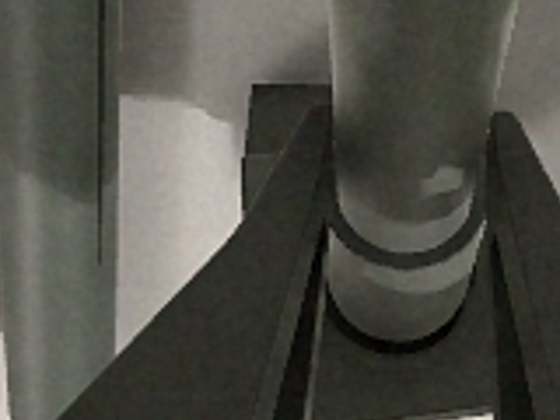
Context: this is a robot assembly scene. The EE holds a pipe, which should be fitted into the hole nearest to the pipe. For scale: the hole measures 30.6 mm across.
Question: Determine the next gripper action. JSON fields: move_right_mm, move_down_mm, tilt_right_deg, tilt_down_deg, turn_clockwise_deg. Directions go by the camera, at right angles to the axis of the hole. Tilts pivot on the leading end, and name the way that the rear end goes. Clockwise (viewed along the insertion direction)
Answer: {"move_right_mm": -0.3, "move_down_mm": -0.3, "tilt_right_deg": 5, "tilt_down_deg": 4, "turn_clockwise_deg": 0}
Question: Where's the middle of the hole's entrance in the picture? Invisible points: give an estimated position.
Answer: (395, 267)
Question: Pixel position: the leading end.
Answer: (398, 266)
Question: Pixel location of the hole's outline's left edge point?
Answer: (313, 265)
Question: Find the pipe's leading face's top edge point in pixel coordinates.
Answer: (398, 196)
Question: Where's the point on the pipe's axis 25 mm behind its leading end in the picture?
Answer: (401, 226)
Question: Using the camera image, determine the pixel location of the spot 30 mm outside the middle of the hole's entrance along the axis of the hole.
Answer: (415, 231)
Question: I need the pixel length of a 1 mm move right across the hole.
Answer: 5.3
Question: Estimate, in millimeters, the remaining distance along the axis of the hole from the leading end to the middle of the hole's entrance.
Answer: Can't tell exactly when looking along the axis: roughly 0 to 19 mm. A look from the side would help.
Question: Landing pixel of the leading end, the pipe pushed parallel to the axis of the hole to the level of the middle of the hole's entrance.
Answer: (396, 269)
